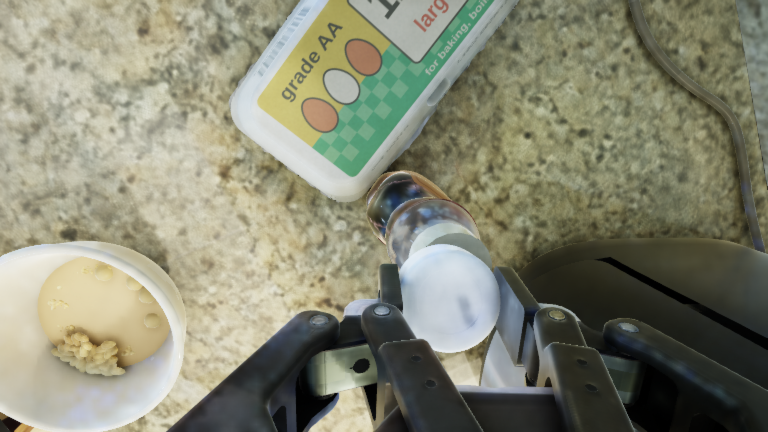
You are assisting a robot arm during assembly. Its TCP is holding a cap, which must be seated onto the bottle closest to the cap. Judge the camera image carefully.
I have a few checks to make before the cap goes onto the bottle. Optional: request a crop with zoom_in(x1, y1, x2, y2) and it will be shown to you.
zoom_in(350, 170, 520, 340)
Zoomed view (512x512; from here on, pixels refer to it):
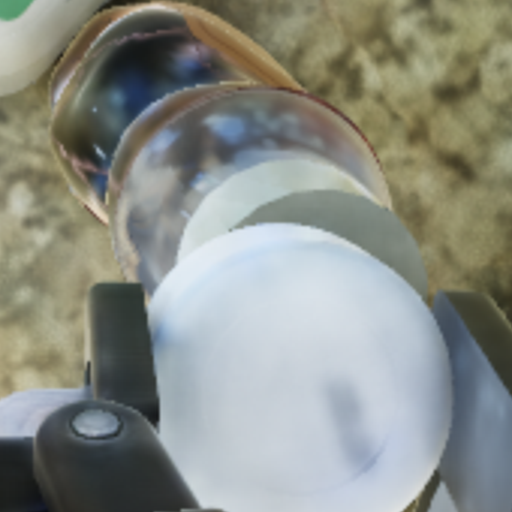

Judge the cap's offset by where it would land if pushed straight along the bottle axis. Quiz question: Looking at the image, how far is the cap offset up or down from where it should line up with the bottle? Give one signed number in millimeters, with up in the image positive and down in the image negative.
-5.2 mm

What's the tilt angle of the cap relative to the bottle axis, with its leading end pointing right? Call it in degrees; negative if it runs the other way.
+7

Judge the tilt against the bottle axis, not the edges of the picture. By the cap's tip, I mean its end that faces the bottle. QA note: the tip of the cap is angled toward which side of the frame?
Right

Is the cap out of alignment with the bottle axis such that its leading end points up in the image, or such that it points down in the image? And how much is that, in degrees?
15° down
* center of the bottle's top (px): (312,303)
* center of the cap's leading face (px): (278,369)
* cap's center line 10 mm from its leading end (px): (289,382)
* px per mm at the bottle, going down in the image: 6.3
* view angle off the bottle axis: 28°
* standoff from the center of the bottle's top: 10.7 mm
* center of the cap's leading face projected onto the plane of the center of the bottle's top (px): (259,338)
